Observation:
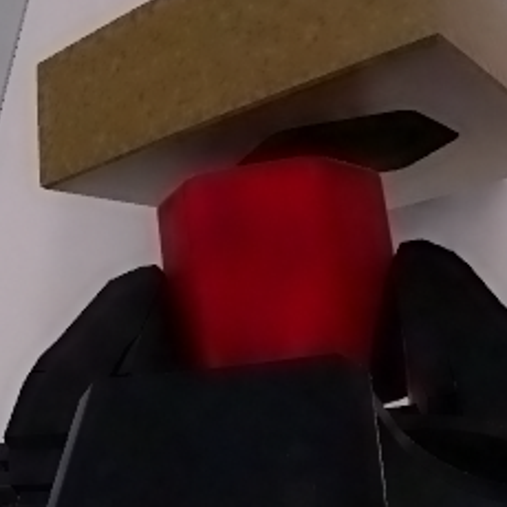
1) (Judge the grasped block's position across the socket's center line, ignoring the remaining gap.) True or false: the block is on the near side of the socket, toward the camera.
True
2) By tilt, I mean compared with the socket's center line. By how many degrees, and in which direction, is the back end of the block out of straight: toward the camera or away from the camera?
1.6°, away from the camera
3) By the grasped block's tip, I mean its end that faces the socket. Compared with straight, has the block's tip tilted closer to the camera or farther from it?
Closer to the camera.
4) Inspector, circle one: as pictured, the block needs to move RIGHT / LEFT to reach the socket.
Right
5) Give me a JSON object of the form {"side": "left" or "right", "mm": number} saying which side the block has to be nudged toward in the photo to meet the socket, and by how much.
{"side": "right", "mm": 16}
